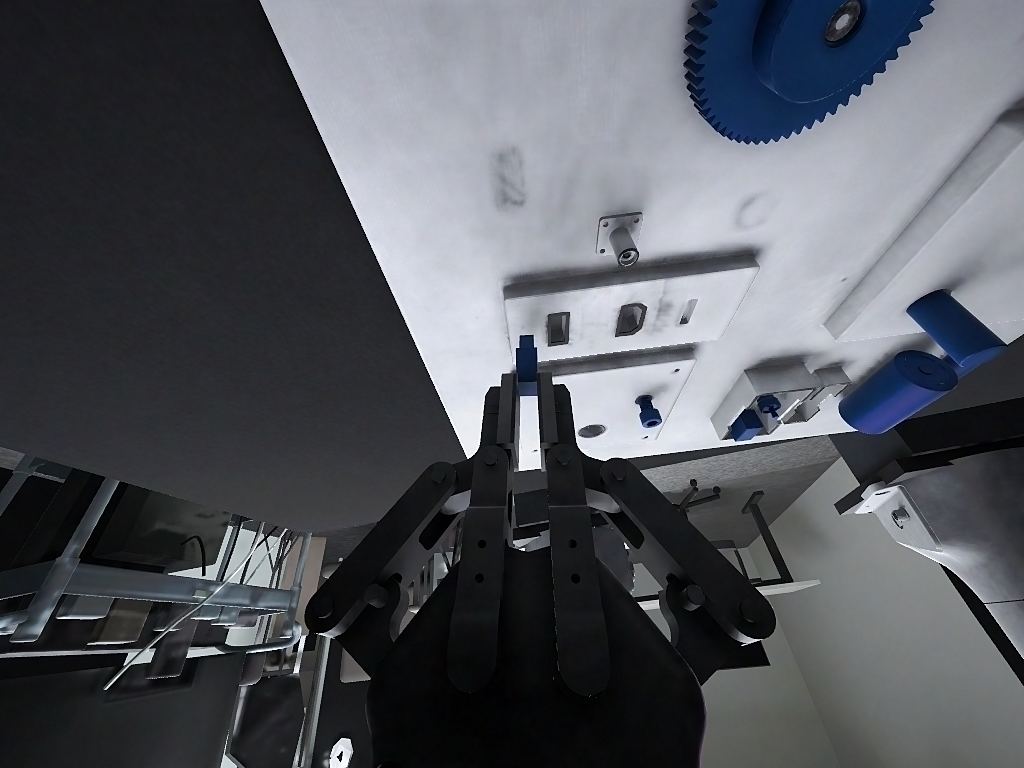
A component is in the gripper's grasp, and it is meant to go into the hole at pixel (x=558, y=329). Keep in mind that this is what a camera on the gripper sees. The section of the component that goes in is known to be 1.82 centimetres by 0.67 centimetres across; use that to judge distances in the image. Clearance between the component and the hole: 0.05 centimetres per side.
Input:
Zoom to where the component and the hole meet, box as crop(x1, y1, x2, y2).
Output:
crop(450, 270, 580, 400)
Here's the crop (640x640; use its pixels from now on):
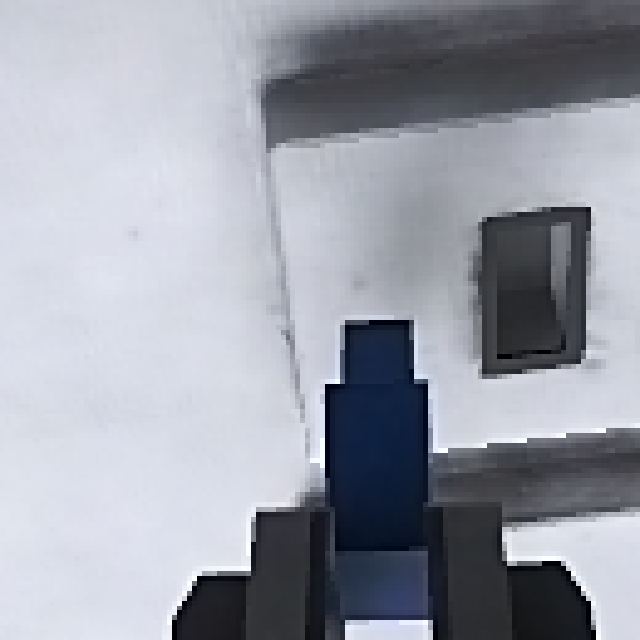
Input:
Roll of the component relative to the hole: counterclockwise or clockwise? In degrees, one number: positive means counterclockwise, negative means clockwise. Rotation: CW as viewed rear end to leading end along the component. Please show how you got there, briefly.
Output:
Across its leading end, its midline runs from (348, 391) to (415, 388)
Matched to the hole, that would run from (348, 391) to (415, 388)
So it's rolled about 0°
Answer: 0
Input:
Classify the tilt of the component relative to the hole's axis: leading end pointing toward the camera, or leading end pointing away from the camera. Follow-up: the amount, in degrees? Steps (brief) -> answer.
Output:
If it were straight, the component would be seen about 50° from end-on
It's seen about 43° from end-on
Its rear end leans 50 - 43 = 7° toward the camera, so its leading end points away from the camera
Answer: Away, 7°
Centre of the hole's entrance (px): (533, 294)
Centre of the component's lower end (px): (381, 390)
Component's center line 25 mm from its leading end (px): (382, 579)
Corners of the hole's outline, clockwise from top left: (496, 231), (572, 221), (567, 352), (496, 361)
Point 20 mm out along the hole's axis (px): (566, 444)
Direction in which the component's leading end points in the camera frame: [0.03, -0.75, 0.66]
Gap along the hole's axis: 10.7 mm
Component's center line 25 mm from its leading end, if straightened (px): (412, 597)
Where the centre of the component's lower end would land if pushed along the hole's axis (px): (370, 311)
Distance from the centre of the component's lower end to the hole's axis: 16.9 mm
